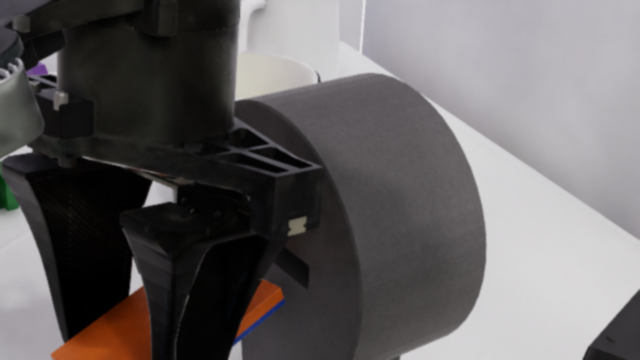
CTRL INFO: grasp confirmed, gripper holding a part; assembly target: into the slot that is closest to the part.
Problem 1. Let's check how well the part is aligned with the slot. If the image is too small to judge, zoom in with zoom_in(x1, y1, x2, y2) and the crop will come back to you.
zoom_in(0, 30, 330, 360)
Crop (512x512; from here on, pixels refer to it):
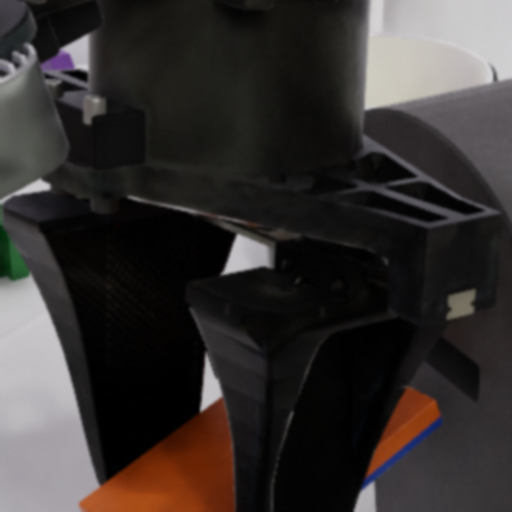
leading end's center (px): (371, 377)
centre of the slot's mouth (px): (417, 336)
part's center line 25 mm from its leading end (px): (294, 437)
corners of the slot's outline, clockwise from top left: (360, 273), (480, 366), (478, 404), (360, 309)
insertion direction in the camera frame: [0.81, -0.23, 0.55]
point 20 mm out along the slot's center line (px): (347, 358)
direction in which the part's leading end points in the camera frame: [0.68, -0.52, 0.52]
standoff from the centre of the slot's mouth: 13.8 mm
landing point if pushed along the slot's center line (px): (418, 361)
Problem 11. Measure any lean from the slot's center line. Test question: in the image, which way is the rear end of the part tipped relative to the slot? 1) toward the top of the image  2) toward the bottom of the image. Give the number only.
2
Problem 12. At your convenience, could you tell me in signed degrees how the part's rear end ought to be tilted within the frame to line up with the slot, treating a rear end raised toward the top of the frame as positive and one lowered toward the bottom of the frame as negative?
+18°
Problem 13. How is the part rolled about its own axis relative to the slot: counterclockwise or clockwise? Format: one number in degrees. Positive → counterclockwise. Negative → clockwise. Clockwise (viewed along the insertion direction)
+5
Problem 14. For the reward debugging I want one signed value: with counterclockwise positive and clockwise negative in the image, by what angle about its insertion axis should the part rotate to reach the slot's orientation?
-5°
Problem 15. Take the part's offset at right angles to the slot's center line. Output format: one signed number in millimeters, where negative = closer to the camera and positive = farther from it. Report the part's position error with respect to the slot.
3.1
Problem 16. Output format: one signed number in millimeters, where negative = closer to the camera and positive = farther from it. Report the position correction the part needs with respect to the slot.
-3.1
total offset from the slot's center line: 6.9 mm
